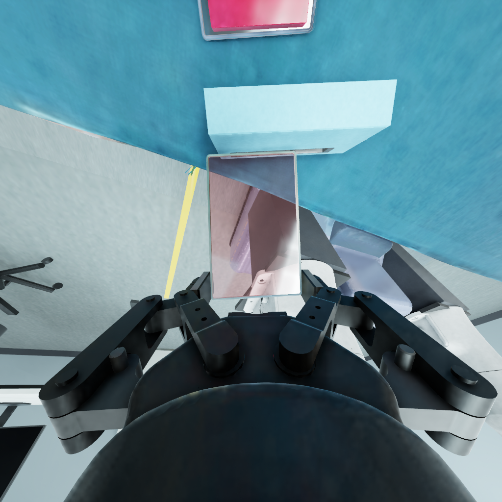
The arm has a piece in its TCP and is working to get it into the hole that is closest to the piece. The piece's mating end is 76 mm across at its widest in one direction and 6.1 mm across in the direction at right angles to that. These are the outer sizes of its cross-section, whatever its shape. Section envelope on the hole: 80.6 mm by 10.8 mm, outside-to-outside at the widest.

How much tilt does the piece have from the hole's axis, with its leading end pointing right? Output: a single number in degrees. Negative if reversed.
-1

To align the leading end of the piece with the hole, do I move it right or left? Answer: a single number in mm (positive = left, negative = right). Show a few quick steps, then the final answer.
Leading end at x=250, y=153, hole at x=281, y=152
Gap along the axis ≈ 2.0 mm
Pushed straight in, it lands at x=250, y=150
Its miss has a component of 30.7 px left
Scale that way ≈ 1.16 px/mm
Offset = 30.7 / 1.16 = 26.5 mm
So: -26.5

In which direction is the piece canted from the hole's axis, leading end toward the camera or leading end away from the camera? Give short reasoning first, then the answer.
If it were straight, the piece would be seen about 74° from end-on
It's seen about 62° from end-on
Its back end leans 74 - 62 = 12° toward the camera, so its leading end points away from the camera
So: away

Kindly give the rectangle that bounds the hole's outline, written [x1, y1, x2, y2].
[236, 148, 328, 156]

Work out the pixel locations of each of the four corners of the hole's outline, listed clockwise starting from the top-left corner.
x=236, y=152, x=328, y=148, x=323, y=152, x=236, y=156

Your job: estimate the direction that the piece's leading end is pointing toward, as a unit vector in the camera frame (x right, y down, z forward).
[-0.04, -1.00, -0.06]

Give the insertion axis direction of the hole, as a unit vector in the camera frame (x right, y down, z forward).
[-0.05, -0.97, -0.25]

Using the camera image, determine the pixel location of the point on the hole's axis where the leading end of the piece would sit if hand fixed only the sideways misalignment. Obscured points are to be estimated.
x=281, y=155

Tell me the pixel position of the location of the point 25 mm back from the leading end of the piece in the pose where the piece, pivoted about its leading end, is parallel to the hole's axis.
x=252, y=185

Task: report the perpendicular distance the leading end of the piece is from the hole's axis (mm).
29.2
